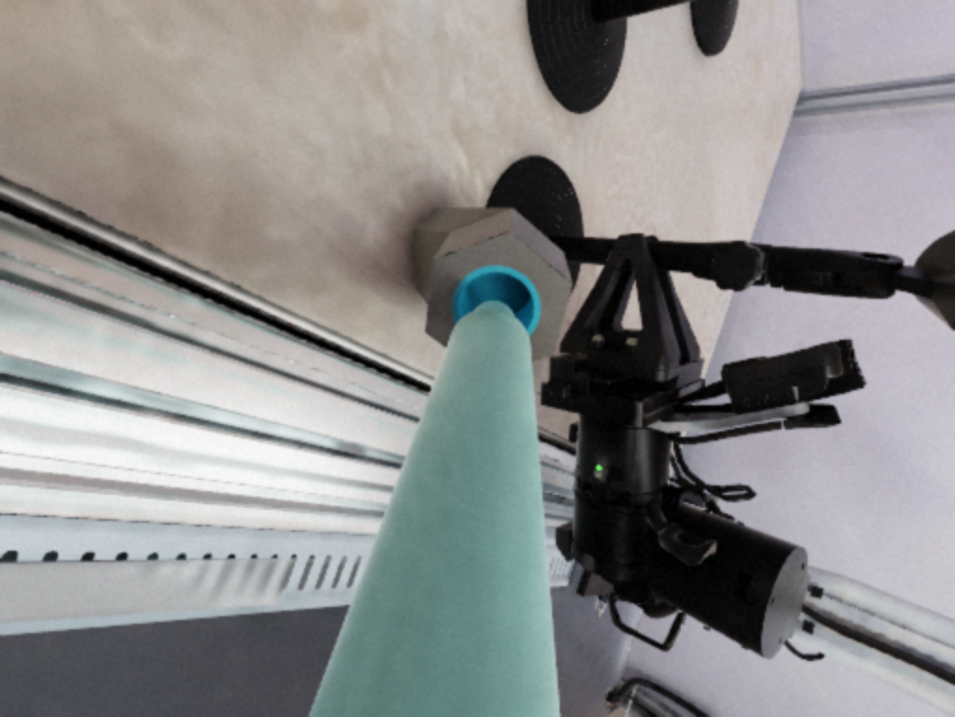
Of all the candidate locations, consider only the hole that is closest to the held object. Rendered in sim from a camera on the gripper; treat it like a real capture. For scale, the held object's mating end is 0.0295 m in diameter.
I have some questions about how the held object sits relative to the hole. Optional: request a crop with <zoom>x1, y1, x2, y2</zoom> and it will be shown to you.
<zoom>340, 210, 660, 530</zoom>
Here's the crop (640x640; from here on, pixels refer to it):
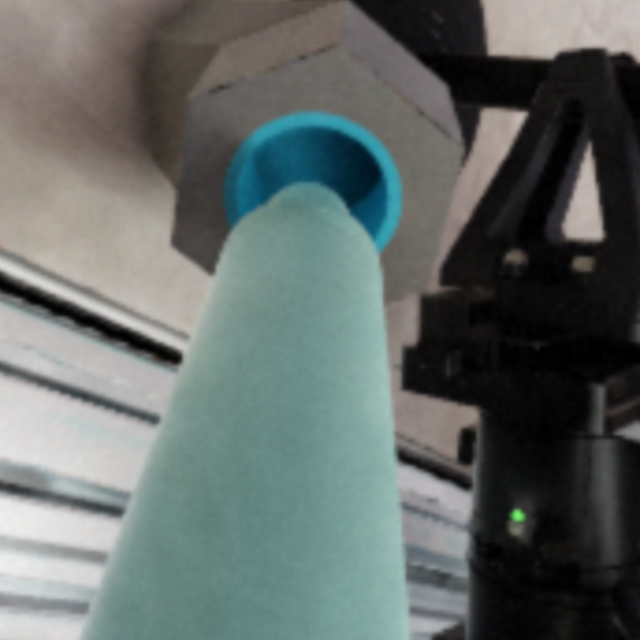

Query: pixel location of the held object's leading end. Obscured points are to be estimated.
(307, 219)

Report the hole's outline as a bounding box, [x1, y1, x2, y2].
[236, 126, 388, 268]

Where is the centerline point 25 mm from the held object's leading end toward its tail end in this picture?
(300, 269)

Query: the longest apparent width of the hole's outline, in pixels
152

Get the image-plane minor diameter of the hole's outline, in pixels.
142

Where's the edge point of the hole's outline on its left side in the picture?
(237, 188)

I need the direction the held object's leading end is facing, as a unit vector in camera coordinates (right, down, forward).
[0.08, -0.44, 0.89]

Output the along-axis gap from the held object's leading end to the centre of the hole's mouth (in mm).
2

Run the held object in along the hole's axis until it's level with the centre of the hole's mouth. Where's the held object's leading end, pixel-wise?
(307, 216)

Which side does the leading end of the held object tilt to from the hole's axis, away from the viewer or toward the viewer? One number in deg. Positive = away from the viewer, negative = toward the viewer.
0.6

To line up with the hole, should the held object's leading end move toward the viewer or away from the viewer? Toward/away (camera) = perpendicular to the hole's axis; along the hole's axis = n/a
Toward

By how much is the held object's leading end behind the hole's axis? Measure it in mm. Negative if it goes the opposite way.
4
